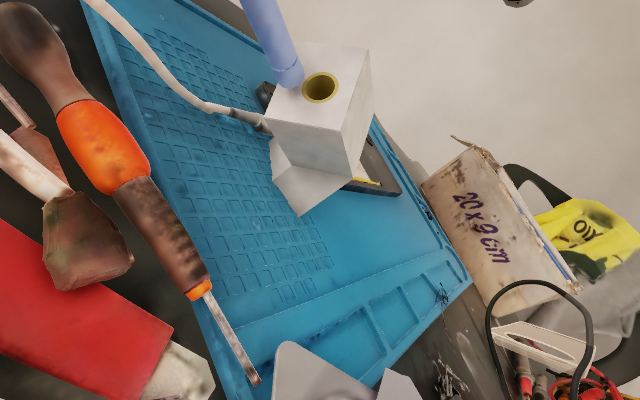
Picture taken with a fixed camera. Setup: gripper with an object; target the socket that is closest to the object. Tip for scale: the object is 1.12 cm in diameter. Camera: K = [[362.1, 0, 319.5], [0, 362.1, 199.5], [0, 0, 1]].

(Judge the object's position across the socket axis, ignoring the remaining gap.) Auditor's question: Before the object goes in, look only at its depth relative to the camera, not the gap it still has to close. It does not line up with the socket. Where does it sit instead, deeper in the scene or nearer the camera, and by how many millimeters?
Deeper in the scene, 4.9 mm
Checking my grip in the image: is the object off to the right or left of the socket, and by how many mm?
Left, 9.0 mm
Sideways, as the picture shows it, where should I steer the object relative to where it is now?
Further right
